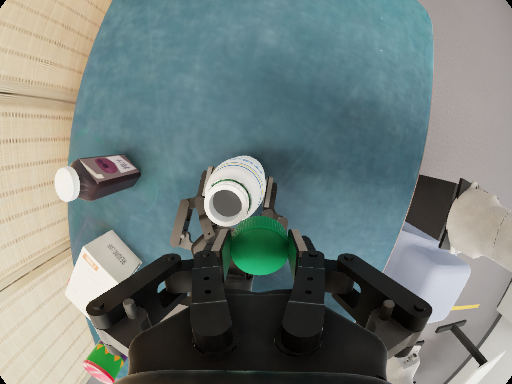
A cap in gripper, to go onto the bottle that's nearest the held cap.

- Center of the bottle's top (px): [225, 206]
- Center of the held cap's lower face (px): [259, 240]
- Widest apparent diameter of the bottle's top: 44 px
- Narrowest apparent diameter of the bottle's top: 42 px
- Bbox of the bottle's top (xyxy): [203, 184, 247, 226]
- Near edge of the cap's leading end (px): [267, 216]
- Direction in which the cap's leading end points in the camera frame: [0.02, -0.31, 0.95]
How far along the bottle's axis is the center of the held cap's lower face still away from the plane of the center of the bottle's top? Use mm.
Unclear from this far: roughly 0 to 14 mm. A closer look would help.
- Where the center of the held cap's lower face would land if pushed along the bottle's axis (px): [259, 235]
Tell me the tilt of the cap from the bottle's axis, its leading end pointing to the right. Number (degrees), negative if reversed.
-2
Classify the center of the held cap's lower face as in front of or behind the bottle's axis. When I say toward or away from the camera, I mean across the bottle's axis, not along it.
Behind
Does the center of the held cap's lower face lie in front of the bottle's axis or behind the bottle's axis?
Behind
